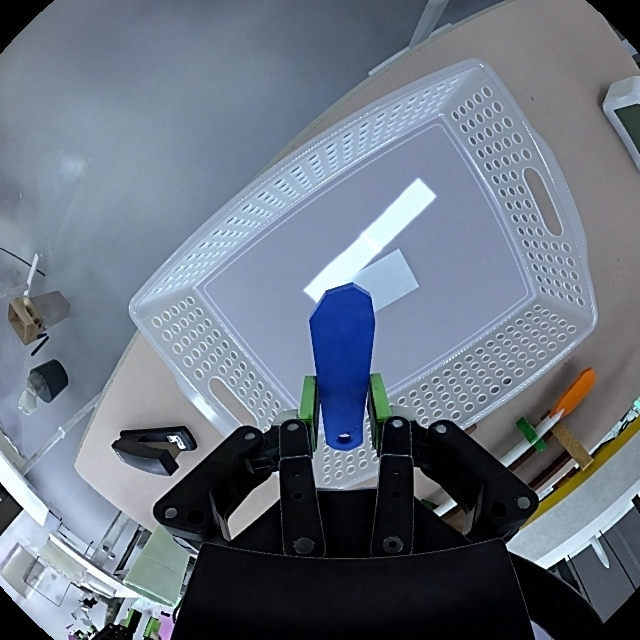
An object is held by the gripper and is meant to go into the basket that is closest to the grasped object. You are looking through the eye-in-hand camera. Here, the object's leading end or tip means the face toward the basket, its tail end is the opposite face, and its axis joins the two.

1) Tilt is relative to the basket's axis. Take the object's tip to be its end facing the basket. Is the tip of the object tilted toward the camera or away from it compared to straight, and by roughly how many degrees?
Toward the camera, 7°
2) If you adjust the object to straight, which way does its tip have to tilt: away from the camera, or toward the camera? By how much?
Away from the camera, 7 degrees
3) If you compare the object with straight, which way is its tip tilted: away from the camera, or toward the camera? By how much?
Toward the camera, 7 degrees
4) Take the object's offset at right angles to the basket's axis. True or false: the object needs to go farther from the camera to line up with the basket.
False
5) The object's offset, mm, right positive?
-38 mm
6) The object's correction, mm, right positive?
38 mm
